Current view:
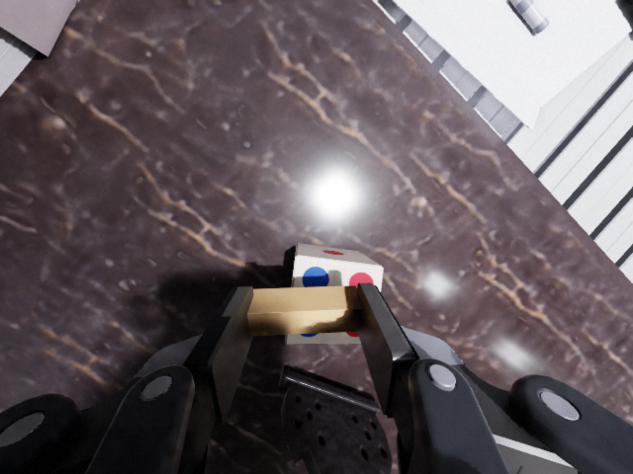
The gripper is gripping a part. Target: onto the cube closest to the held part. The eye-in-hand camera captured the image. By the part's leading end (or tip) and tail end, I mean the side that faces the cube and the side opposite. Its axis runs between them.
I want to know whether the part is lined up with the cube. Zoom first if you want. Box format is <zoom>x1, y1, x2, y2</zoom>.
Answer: <zoom>180, 170, 430, 420</zoom>
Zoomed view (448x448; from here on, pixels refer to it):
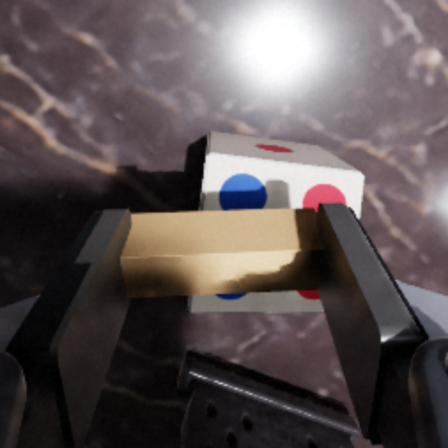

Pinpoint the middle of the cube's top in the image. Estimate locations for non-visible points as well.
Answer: [277, 239]

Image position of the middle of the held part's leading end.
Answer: [223, 229]

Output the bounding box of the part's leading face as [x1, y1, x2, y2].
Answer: [127, 207, 313, 252]

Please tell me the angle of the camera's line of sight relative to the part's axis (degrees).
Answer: 40.9

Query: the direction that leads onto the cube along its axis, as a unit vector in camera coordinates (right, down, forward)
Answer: [-0.08, -0.10, 0.99]

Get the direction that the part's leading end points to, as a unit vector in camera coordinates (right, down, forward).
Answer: [-0.08, -0.41, 0.91]

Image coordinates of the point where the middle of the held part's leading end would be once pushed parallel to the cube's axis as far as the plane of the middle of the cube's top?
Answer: [221, 198]

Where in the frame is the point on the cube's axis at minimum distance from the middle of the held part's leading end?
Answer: [294, 280]

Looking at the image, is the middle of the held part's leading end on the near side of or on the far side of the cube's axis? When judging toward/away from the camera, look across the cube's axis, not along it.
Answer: Near side

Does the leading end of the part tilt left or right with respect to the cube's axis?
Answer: Right

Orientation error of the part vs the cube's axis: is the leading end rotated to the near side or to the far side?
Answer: Near side

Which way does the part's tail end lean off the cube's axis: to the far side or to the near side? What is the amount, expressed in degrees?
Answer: 17.9° to the far side

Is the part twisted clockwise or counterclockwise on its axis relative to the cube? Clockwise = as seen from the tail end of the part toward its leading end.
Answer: Counterclockwise
